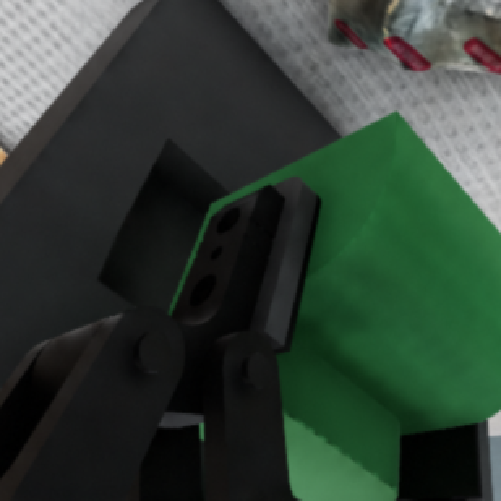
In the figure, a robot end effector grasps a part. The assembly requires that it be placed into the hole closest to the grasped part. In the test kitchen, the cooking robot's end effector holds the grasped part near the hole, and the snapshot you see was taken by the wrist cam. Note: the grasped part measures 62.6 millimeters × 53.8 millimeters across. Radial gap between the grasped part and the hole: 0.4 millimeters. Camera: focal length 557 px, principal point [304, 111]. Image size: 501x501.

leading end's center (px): [260, 349]
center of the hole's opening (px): [210, 259]
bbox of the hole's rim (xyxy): [93, 137, 288, 392]
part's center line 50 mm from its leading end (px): [422, 302]
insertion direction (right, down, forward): [-0.77, 0.41, 0.49]
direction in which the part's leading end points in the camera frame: [-0.76, 0.42, 0.50]
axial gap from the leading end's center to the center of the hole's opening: 21 mm
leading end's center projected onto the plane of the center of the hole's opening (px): [207, 364]
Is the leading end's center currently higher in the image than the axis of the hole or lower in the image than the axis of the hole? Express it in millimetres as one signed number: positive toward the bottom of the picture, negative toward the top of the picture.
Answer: 29
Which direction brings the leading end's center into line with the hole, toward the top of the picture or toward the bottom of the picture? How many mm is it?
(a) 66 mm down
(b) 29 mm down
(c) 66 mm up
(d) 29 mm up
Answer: d
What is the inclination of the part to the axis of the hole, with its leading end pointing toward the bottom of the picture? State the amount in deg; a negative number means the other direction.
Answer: 1
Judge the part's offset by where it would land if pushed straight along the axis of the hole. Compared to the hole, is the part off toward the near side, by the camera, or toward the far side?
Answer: Toward the near side, 12 mm.
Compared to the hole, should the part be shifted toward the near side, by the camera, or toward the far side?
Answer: Toward the far side, 12 mm.
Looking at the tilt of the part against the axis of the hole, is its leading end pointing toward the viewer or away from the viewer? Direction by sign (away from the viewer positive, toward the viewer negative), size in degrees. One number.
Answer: 1
